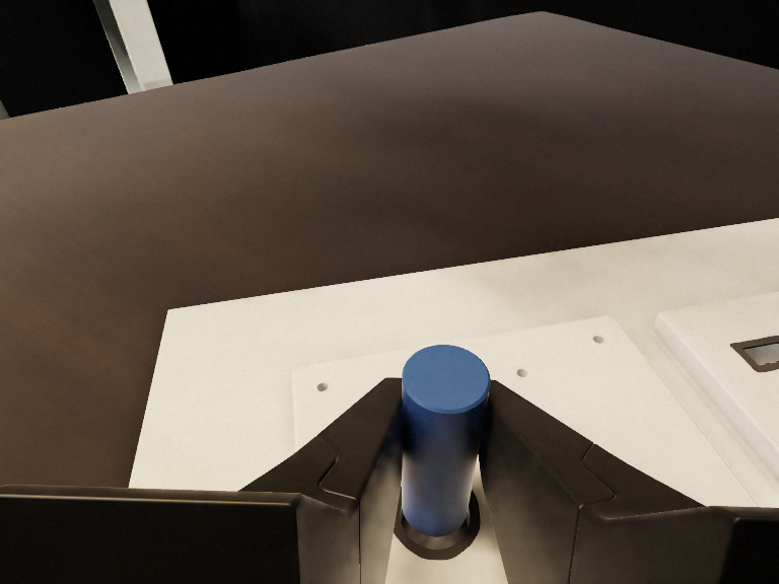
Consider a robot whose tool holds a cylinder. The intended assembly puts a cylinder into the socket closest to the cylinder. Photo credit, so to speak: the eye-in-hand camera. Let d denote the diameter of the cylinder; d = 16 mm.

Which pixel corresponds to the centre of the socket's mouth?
(434, 513)

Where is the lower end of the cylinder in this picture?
(434, 504)

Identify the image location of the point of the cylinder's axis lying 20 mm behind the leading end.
(438, 460)

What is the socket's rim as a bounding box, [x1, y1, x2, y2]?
[399, 480, 470, 549]

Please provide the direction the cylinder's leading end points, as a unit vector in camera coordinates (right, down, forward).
[0.02, 0.76, 0.66]

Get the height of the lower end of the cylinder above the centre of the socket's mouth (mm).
1.1

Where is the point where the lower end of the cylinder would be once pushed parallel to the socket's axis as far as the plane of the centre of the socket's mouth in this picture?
(434, 506)

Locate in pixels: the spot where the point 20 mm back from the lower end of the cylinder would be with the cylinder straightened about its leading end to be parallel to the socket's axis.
(435, 460)

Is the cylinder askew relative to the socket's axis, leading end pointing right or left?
Left

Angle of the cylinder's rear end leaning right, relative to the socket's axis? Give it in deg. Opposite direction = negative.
2

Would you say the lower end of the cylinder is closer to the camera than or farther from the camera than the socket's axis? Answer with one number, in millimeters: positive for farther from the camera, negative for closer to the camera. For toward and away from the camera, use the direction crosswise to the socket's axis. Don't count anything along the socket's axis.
1.6

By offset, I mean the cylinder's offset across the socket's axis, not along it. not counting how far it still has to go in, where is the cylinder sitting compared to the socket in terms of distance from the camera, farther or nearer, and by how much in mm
farther, 1.6 mm
